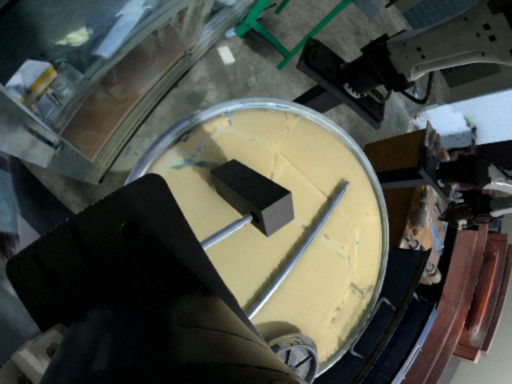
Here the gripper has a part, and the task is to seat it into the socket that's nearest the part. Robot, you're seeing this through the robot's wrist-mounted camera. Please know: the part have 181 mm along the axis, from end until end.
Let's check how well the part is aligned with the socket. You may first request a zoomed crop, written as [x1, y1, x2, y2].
[180, 160, 280, 260]
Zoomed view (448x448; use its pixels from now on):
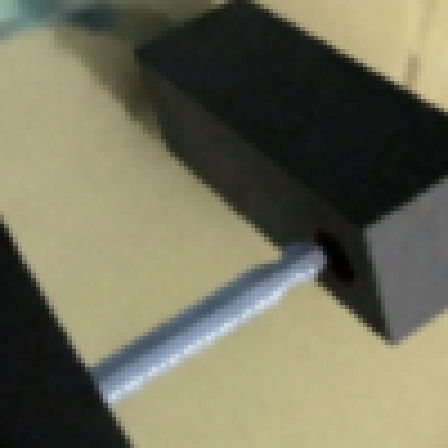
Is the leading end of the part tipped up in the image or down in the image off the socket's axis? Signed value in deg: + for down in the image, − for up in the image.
0
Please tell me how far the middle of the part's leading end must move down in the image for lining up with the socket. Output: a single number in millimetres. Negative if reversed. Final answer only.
2
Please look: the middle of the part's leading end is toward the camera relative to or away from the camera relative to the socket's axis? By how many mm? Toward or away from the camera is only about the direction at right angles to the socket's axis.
Unclear from this view: probably between 11 mm toward and 0 mm. I'd look again from closer, or from another side.
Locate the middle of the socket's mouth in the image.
[334, 257]
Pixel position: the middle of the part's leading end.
[316, 252]
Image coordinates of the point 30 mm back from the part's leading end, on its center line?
[169, 344]
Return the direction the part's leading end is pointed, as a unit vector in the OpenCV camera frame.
[0.79, -0.47, 0.39]
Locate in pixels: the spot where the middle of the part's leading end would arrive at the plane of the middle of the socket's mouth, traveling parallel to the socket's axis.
[331, 243]
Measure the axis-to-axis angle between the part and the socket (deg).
0°
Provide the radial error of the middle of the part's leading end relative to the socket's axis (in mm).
3 mm
